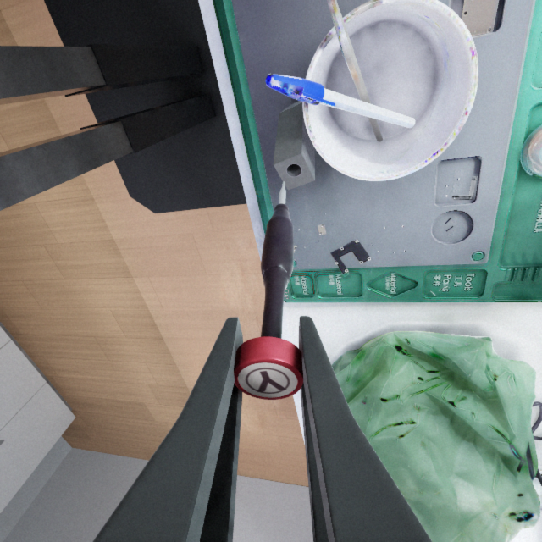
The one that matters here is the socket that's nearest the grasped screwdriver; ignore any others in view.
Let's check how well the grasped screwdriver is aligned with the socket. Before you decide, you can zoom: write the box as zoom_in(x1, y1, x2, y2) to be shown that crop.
zoom_in(230, 150, 330, 250)
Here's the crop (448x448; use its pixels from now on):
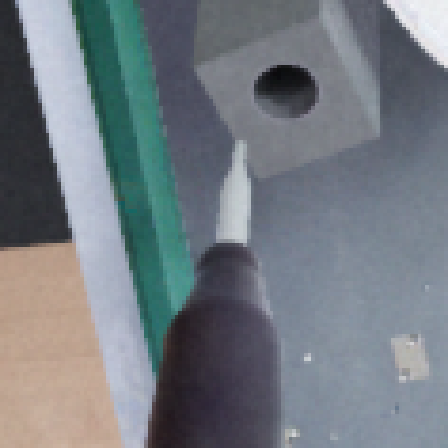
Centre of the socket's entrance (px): [286, 92]
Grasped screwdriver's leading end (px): [240, 142]
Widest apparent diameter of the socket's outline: 65 px
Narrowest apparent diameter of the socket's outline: 55 px
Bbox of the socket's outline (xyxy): [253, 64, 318, 119]
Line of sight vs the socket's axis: 36 degrees
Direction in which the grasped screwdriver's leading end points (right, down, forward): [0.06, -0.61, 0.79]
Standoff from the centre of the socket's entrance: 7 mm
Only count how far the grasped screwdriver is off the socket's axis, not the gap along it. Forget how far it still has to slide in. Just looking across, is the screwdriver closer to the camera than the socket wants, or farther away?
farther away
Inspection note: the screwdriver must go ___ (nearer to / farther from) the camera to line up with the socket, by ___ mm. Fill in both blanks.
Nearer to, 3 mm
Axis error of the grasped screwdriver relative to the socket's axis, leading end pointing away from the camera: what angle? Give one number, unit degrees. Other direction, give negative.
15
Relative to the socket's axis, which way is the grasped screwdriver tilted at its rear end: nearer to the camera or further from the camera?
Nearer
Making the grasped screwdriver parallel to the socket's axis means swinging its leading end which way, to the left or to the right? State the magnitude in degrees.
0 degrees
